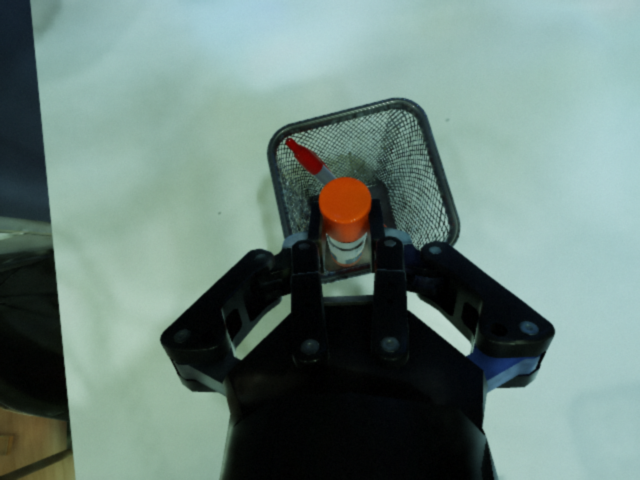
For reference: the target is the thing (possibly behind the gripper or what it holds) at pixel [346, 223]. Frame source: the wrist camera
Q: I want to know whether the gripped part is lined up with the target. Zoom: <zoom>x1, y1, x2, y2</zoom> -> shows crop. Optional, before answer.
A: <zoom>300, 170, 400, 270</zoom>
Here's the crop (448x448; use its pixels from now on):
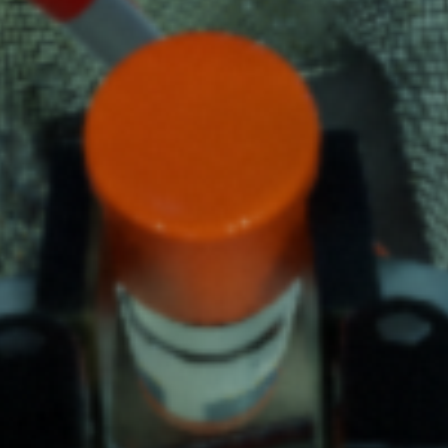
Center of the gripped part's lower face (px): (206, 225)
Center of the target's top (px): (208, 240)
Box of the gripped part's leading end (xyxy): [100, 131, 314, 324]
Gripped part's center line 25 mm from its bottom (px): (200, 130)
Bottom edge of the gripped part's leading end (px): (207, 325)
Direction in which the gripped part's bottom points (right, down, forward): [0.09, 0.38, 0.92]
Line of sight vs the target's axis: 14 deg
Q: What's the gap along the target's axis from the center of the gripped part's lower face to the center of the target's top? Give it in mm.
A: Unclear from nearly end-on: roughly 5 to 29 mm. A look from the side would help.
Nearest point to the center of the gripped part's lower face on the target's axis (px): (208, 221)
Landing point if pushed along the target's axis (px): (206, 243)
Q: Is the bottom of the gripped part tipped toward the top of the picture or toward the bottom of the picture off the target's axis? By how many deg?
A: Down, 11 deg
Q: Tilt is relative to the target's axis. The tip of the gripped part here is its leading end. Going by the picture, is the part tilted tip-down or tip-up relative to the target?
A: tip-down
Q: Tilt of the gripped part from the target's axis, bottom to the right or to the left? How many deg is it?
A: Right, 1 deg
